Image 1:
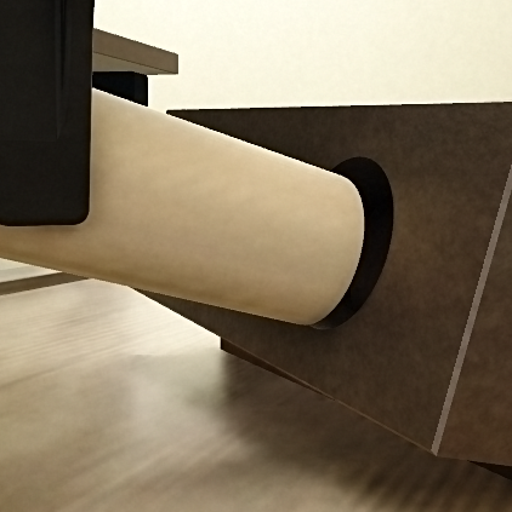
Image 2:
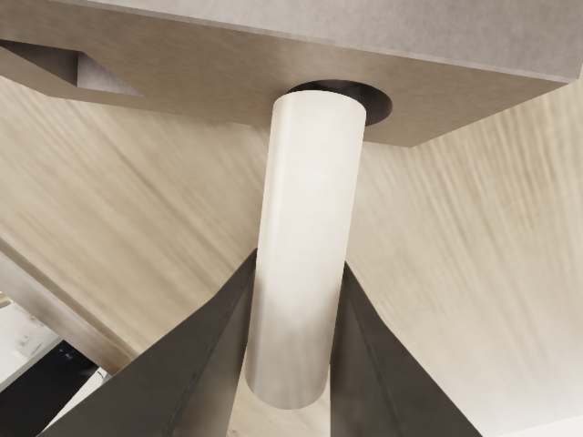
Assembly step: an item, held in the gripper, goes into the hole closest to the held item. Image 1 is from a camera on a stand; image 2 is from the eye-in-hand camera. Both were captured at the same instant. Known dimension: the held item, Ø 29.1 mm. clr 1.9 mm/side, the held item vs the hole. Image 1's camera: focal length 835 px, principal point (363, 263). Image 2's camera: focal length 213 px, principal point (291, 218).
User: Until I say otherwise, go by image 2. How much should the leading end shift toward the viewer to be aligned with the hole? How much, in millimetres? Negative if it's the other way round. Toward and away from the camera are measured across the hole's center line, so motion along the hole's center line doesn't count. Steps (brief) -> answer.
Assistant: Image 2: leading end at (318, 113), hole at (334, 110)
Image 1: leading end at (318, 249), hole at (337, 242)
Let g be the gap along the axis, d the offset away from image 2's camera, and s the offset to the right in image 2
s ≈ -4.8 mm
In image 2 it looks 1.4 mm out along the axis: 0.92 g + 0.39 d + 0.01 s = 1.4
In image 1 it looks 2.4 mm across the axis (down is positive): 0.99 d - 0.16 s = 2.4
Solving: g = 0.9 mm, d = 1.6 mm
Answer: 1.6

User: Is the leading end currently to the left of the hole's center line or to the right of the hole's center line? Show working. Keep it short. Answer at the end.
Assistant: Leading end at (318, 113), hole at (334, 110)
Gap along the axis ≈ 0.9 mm
Pushed straight in, it lands at (319, 110)
Its miss has a component of 15.5 px to the left
Scale that way ≈ 3.2 px/mm
Offset = 15.5 / 3.2 = 4.8 mm
Answer: left

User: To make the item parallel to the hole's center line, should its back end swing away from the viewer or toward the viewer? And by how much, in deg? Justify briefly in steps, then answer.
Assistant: If it were straight, the item would be seen about 68° from end-on
It's seen about 68° from end-on
Its back end leans 68 - 68 = 0°
Answer: 0°
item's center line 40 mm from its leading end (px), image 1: (114, 191)
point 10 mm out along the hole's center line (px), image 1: (291, 228)
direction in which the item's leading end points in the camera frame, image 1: [0.79, 0.23, 0.56]
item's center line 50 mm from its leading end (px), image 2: (299, 265)
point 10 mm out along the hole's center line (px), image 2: (330, 142)
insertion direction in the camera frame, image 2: [0.13, -0.99, -0.09]
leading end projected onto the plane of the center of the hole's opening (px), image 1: (322, 250)

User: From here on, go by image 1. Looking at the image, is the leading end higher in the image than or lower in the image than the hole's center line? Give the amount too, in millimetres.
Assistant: lower, 2.4 mm

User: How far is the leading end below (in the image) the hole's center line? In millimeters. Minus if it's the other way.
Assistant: 2.4
